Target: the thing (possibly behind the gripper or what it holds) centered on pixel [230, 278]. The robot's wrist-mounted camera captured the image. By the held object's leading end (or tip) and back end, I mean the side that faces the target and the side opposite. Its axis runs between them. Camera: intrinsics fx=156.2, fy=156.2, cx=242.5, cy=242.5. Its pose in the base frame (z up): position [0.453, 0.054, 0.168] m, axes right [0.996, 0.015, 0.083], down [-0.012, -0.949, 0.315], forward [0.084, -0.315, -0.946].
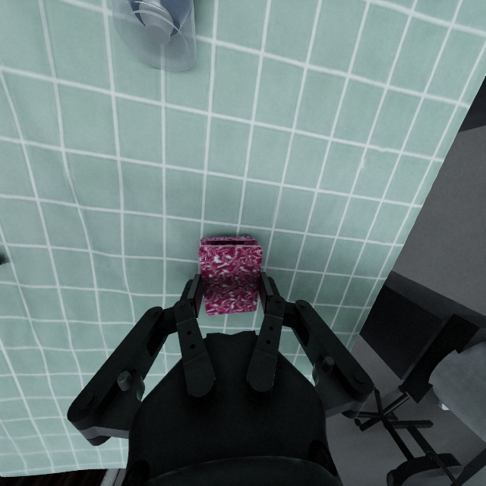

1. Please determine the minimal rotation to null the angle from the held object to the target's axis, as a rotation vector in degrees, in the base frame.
[-10, 0, 0]
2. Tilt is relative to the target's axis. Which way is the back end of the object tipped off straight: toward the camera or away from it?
The back end is tipped away from the camera.
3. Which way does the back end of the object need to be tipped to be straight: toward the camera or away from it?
The back end needs to be tipped toward the camera.
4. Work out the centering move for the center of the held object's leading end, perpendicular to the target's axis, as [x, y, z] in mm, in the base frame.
[-0.4, -2.8, 0.0]
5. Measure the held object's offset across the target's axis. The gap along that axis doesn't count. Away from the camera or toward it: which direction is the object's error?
Toward the camera.
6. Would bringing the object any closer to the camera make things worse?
Yes
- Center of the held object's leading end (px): (230,281)
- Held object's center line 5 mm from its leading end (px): (230,284)
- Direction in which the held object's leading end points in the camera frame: [-0.07, -0.47, 0.88]
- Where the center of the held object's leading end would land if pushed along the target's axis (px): (230,275)
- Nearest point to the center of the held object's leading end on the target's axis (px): (230,283)
